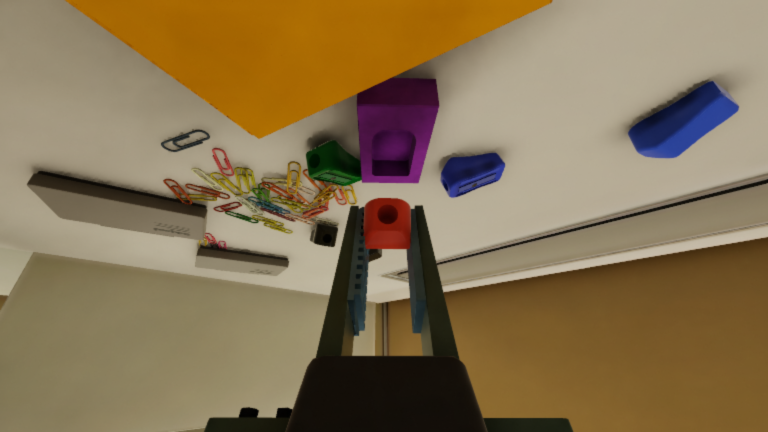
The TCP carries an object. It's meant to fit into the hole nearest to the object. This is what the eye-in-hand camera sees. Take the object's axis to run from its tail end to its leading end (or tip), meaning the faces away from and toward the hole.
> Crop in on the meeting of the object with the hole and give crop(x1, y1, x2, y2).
crop(290, 80, 470, 260)
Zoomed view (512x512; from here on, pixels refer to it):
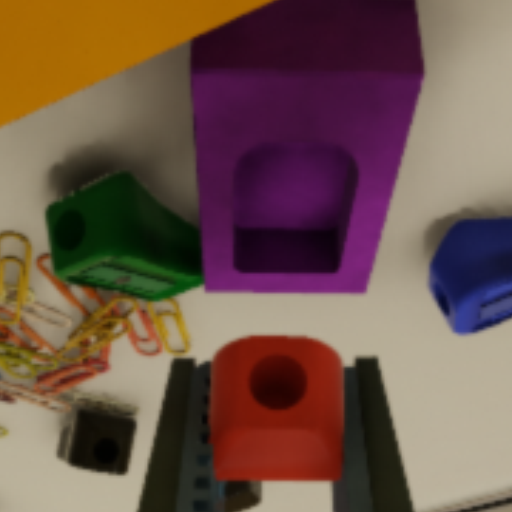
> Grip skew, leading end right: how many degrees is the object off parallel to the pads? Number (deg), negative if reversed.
1
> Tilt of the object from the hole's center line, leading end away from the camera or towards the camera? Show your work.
If it were straight, the object would be seen about 63° from end-on
It's seen about 70° from end-on
Its tail end leans 70 - 63 = 7° away from the camera, so its leading end points towards the camera
So: towards
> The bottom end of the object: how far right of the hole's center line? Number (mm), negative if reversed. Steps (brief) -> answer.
Leading end at [276, 377], hole at [291, 215]
Gap along the axis ≈ 33.4 mm
Pushed straight in, it lands at [274, 209]
Its miss has a component of 17.6 px left
Scale that way ≈ 5.61 px/mm
Offset = 17.6 / 5.61 = 3.1 mm
So: -3.1
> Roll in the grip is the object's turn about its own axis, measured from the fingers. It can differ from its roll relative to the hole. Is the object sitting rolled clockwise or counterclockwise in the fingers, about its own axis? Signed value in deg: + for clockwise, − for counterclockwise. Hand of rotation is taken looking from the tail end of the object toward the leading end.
1
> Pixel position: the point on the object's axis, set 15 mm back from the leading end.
[274, 470]
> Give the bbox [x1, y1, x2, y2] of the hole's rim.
[232, 142, 358, 274]
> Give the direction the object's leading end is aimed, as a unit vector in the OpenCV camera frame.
[0.02, -0.95, 0.33]
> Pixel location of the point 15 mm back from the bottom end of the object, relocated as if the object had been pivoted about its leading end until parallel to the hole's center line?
[277, 466]
